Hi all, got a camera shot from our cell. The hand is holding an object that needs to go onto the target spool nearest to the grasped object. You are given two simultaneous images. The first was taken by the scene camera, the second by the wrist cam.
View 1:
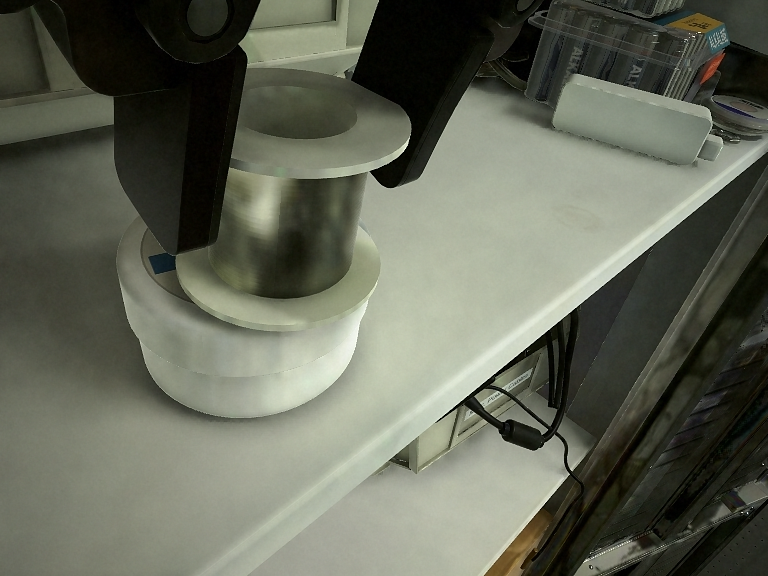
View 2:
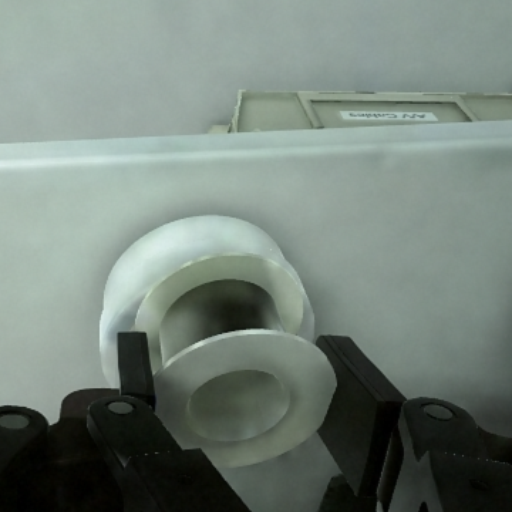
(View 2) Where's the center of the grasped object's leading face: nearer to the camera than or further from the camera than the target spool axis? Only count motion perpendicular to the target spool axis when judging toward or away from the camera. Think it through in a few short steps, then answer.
View 2: leading end at (216, 322), target spool at (206, 352)
View 1: leading end at (281, 259), target spool at (252, 238)
Let g be the gap along the axis, d the offset away from view 2's camera, and s the offset to the right in view 2
s ≈ 4.5 mm
In view 2 it looks -7.3 mm out along the axis: 0.66 g + 0.75 d - 0.01 s = -7.3
In view 1 it looks 5.9 mm across the axis (right is positive): -0.77 d - 0.64 s = 5.9
Solving: g = 2.0 mm, d = -11.4 mm
Answer: Nearer
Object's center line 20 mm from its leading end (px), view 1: (285, 174)
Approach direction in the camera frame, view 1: [-0.14, 0.78, 0.62]
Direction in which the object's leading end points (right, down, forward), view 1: [-0.15, 0.78, 0.61]
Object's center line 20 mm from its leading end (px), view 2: (228, 373)
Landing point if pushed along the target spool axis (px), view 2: (215, 317)
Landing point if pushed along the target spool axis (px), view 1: (281, 267)
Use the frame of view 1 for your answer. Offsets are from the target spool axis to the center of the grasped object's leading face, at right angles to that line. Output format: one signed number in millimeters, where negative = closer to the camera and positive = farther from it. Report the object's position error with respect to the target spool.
-10.7
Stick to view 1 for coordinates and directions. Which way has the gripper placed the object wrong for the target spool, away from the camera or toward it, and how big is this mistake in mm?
Toward the camera, 10.7 mm.
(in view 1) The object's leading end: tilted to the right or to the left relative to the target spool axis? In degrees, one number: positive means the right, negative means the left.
0
